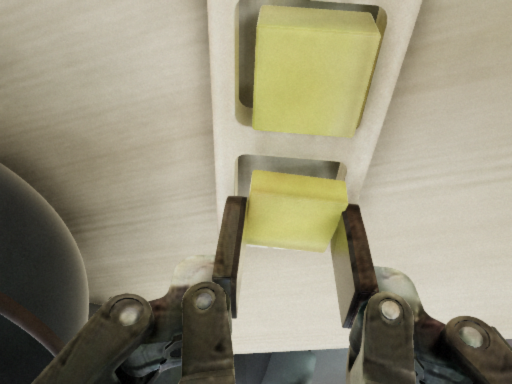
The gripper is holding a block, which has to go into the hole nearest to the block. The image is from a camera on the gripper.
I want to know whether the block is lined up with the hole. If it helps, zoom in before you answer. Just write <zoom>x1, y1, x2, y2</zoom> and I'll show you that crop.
<zoom>180, 80, 390, 290</zoom>
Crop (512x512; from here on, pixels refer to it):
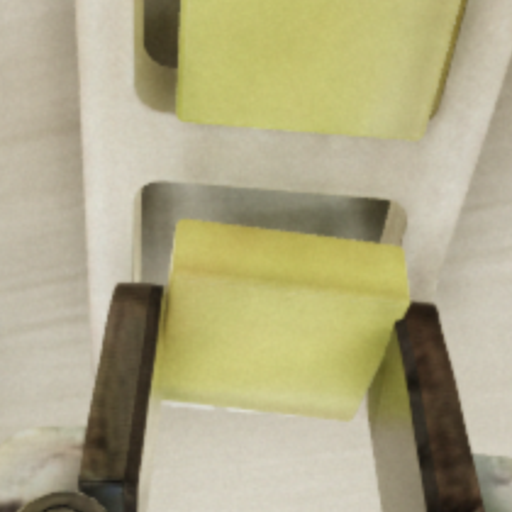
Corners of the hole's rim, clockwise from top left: (132, 179), (412, 201), (363, 381), (132, 361)
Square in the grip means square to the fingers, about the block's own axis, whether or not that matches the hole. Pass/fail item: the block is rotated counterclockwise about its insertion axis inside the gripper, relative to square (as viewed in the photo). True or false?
False
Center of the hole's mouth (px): (258, 289)
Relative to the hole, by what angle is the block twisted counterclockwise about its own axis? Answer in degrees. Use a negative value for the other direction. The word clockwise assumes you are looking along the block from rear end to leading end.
-4.5
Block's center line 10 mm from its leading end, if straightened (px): (271, 346)
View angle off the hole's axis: 44.1°
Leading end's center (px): (271, 298)
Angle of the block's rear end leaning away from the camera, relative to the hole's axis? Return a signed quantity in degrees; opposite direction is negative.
6.7
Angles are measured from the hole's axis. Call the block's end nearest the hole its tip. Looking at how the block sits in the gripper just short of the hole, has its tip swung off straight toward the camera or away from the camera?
Its tip has swung 6.7° toward the camera.
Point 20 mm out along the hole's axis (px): (256, 388)
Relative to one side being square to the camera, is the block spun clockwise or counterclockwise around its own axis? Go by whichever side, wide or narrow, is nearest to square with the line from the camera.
Clockwise
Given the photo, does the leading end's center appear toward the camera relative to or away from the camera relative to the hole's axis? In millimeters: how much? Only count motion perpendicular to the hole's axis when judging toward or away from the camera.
0.5 mm toward
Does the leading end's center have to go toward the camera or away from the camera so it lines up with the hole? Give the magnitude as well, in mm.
0.5 mm away
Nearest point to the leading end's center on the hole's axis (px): (258, 300)
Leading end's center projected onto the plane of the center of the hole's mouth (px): (271, 287)
